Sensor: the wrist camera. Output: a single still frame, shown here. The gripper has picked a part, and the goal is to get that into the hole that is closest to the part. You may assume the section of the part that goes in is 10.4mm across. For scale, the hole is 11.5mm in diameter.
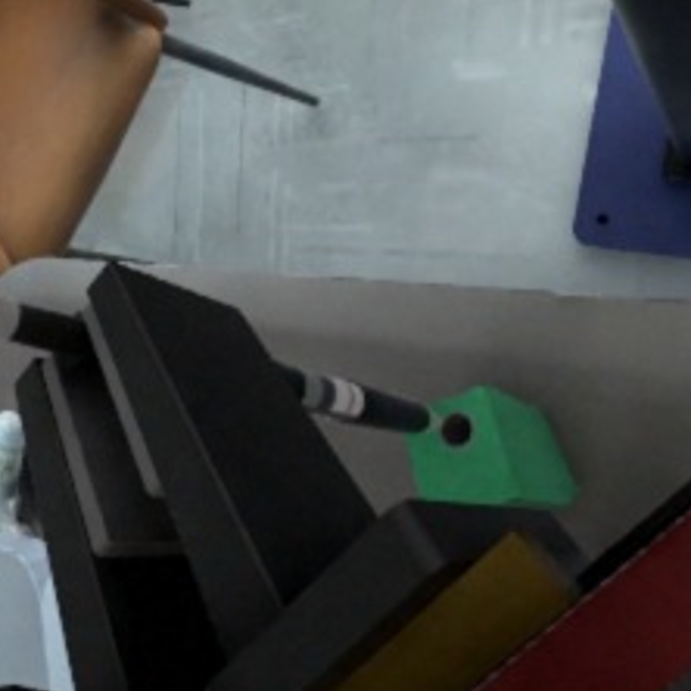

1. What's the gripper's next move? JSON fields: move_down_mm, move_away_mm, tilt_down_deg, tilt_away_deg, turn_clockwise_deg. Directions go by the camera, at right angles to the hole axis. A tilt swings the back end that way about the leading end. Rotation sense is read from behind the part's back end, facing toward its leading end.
{"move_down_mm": 0.2, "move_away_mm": 3.3, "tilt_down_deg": -2, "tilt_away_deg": 1, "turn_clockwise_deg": 0}
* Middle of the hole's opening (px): (456, 429)
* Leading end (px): (439, 424)
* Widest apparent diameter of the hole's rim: 34 px
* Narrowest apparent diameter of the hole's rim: 30 px
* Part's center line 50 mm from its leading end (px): (352, 403)
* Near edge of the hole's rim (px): (471, 434)
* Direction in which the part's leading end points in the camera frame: [0.56, 0.25, 0.79]
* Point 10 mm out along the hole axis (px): (443, 426)
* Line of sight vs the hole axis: 26.5°
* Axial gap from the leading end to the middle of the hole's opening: 19.3 mm
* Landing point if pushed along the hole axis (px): (464, 431)
